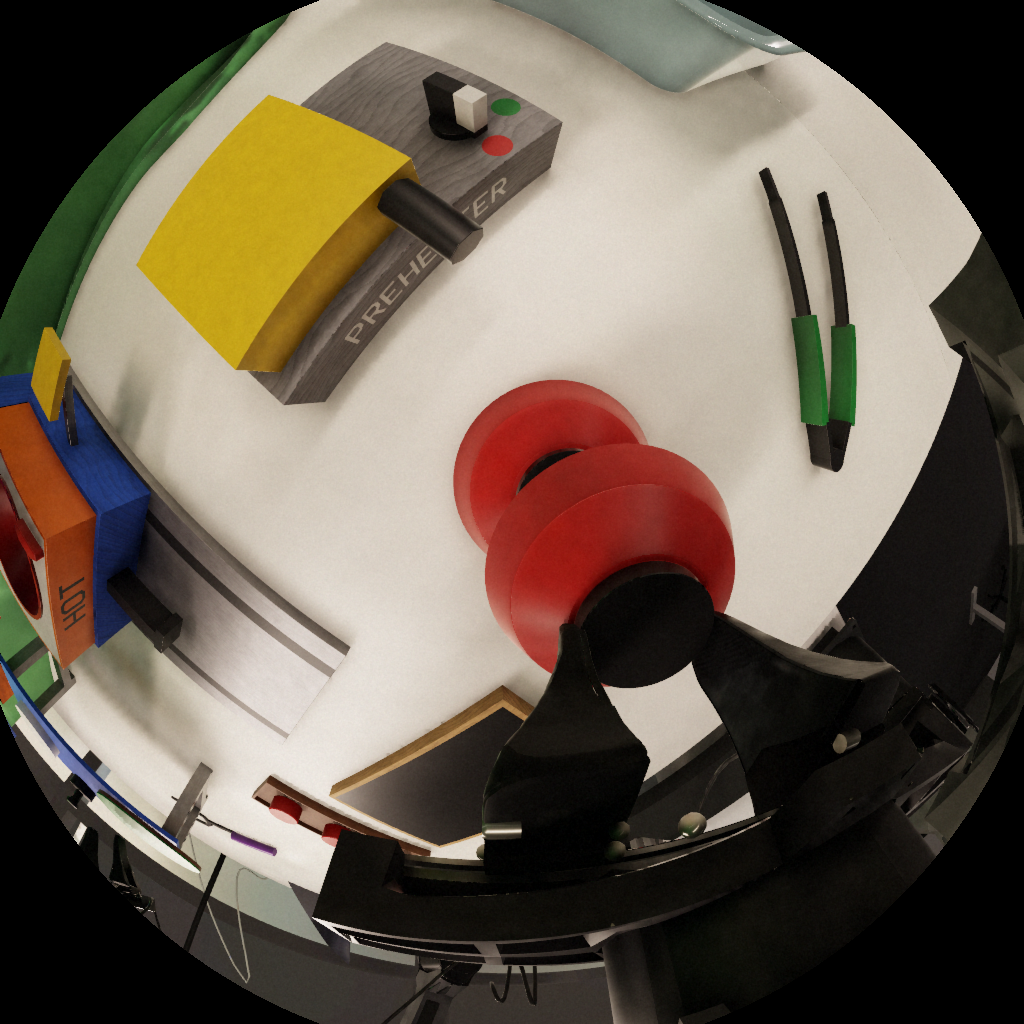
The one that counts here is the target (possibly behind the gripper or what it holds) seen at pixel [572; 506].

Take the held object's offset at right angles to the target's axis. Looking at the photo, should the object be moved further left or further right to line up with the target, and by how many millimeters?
Further left, 17 mm
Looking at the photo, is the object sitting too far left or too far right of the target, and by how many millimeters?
Too far right, 17 mm
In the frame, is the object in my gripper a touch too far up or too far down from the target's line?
down
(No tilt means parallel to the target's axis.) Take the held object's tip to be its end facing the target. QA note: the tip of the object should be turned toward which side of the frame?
Left
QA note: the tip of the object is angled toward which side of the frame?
Right
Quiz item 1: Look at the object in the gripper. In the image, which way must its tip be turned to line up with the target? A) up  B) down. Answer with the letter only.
B
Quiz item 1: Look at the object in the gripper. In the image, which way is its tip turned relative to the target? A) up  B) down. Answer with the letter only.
A
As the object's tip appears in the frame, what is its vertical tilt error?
Tip tilted up
